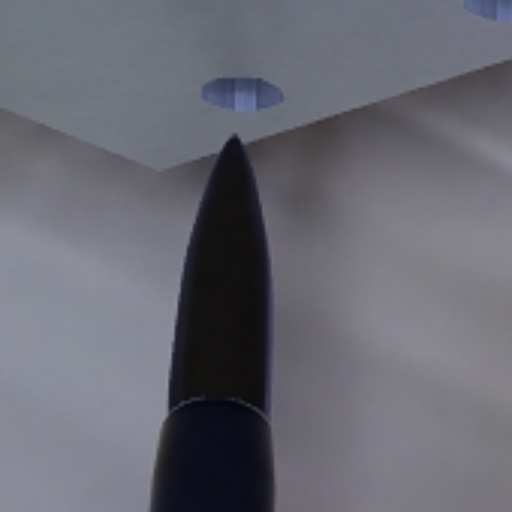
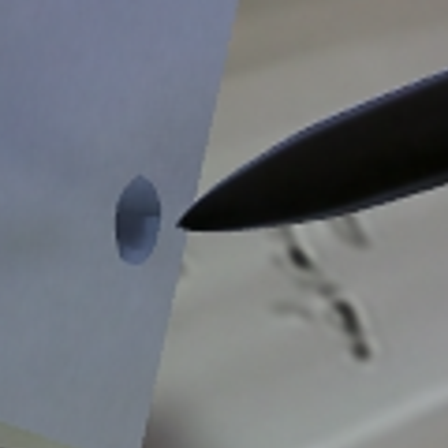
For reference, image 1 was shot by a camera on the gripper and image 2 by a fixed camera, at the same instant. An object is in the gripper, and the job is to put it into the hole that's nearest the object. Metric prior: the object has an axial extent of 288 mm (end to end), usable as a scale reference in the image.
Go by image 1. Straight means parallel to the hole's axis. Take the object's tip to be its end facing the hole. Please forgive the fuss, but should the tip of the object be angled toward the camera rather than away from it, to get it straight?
Yes
